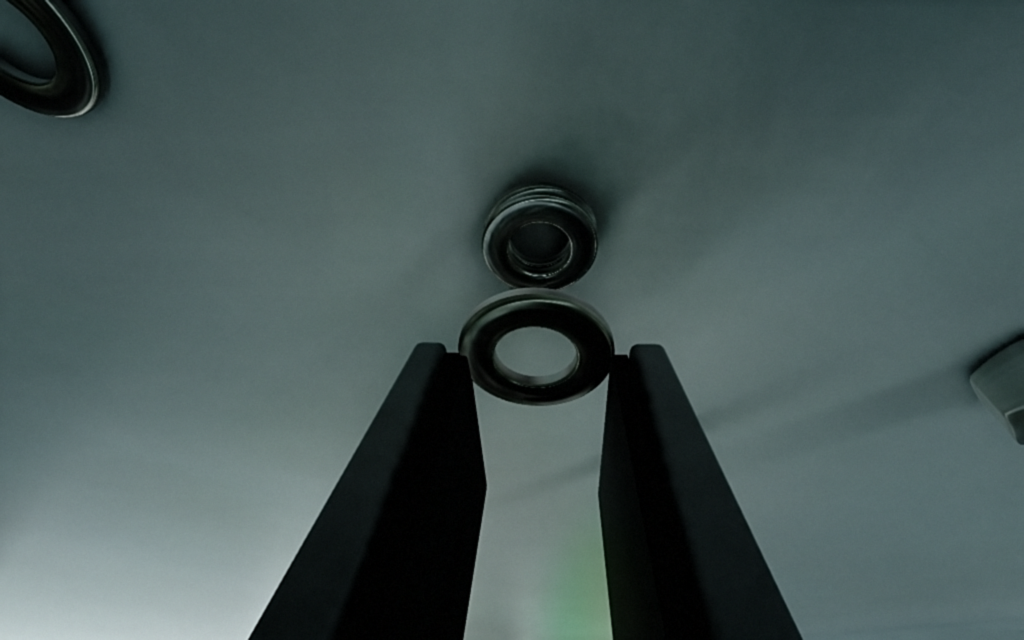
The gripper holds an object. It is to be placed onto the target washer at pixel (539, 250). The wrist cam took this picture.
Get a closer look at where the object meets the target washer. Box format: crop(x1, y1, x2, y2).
crop(440, 130, 770, 460)
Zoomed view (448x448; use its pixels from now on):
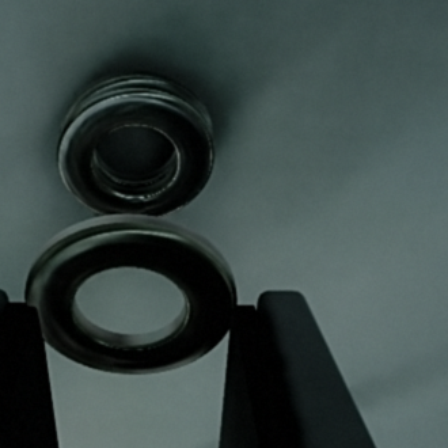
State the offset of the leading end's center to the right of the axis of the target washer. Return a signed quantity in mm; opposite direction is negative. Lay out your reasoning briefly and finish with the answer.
Leading end at [129, 296], target washer at [135, 163]
Gap along the axis ≈ 22.3 mm
Pushed straight on, it lands at [130, 159]
Its miss has a component of 4.4 px left
Scale that way ≈ 8.08 px/mm
Offset = 4.4 / 8.08 = 0.5 mm
Final answer: -0.5
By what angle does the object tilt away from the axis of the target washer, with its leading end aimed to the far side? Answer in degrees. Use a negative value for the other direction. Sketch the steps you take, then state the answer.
If it were straight, the object would be seen about 49° from end-on
It's seen about 45° from end-on
Its tail end leans 49 - 45 = 4° to the near side, so its leading end points to the far side
Final answer: 4
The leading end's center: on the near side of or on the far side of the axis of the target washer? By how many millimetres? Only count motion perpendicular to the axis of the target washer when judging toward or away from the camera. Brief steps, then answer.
Leading end at [129, 296], target washer at [135, 163]
Gap along the axis ≈ 22.3 mm
Pushed straight on, it lands at [130, 159]
Its miss has a component of 4.4 px to the near side
Scale that way ≈ 6.69 px/mm
Offset = 4.4 / 6.69 = 0.7 mm
Final answer: 0.7 mm to the near side
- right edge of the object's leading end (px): [234, 298]
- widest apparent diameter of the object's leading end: 207 px
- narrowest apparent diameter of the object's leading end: 149 px
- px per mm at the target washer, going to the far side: 6.6
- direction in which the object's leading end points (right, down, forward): [0.07, -0.65, 0.75]
